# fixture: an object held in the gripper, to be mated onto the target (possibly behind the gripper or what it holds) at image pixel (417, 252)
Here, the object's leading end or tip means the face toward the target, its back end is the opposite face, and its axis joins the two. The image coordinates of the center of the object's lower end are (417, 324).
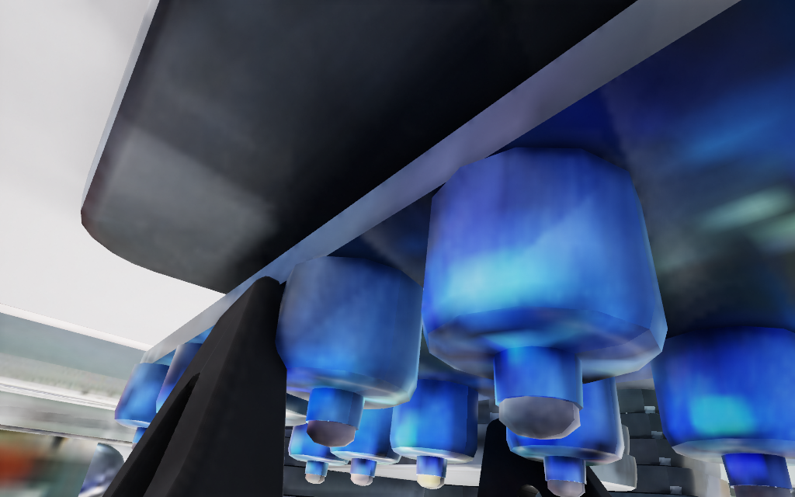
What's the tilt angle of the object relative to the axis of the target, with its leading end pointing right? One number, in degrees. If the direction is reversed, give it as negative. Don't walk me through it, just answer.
3

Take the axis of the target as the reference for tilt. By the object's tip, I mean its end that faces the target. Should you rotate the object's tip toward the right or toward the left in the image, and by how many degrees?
Toward the left, 3°

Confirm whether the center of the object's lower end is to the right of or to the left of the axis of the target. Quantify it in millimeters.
0.6 mm right

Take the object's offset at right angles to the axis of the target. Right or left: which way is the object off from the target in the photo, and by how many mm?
Right, 0.6 mm

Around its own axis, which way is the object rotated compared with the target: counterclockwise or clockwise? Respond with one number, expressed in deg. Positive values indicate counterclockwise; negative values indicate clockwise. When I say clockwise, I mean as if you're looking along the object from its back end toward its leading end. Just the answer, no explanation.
0

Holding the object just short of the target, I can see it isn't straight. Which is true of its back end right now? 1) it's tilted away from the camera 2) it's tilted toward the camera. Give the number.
2

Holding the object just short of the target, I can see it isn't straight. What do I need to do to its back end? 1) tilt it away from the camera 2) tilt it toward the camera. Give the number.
1

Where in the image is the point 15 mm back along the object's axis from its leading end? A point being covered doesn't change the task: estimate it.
(409, 404)

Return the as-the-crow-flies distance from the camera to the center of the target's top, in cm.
9.4 cm

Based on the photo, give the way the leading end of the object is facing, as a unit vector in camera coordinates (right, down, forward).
[0.12, -0.85, 0.52]

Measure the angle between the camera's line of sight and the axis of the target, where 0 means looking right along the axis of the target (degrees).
61

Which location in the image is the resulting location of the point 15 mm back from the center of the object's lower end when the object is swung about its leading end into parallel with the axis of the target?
(413, 405)

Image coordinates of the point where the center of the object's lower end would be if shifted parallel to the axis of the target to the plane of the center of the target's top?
(420, 251)

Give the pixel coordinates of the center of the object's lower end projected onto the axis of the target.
(414, 324)
